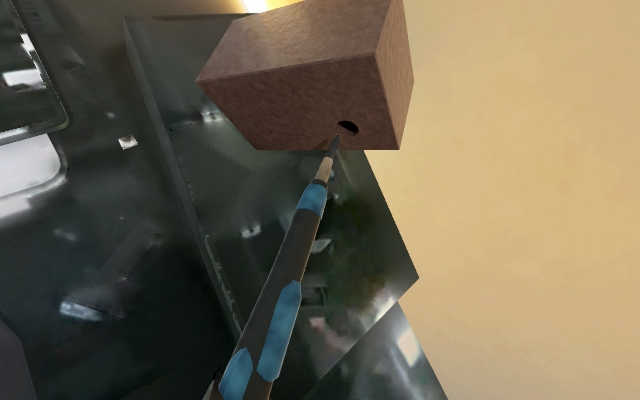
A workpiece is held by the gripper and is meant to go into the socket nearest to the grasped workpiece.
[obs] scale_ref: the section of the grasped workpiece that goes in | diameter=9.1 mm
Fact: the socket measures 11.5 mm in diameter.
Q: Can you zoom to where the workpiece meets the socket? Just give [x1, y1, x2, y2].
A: [290, 70, 400, 180]
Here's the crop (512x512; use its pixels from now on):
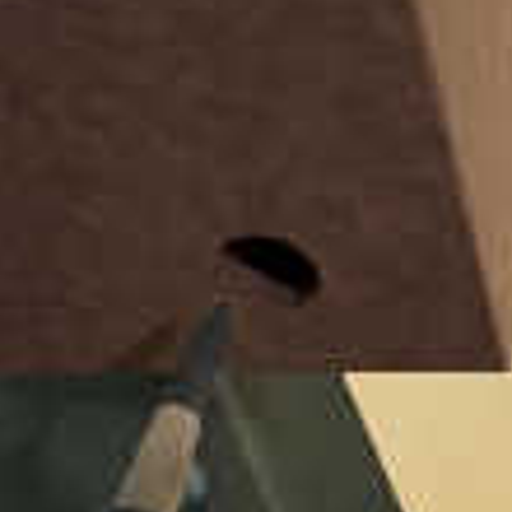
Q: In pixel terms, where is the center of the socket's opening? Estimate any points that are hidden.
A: [266, 272]
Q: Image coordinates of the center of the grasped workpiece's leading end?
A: [220, 304]
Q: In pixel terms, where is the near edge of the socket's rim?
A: [278, 238]
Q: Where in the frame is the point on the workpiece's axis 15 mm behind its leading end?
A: [180, 412]
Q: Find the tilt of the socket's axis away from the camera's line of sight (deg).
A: 52
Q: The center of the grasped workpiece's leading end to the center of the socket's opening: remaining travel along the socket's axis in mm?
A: 5.8 mm
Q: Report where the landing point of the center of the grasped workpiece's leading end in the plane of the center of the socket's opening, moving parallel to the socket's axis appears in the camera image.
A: [233, 262]
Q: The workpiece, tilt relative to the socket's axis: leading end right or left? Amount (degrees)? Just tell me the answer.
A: 1° right
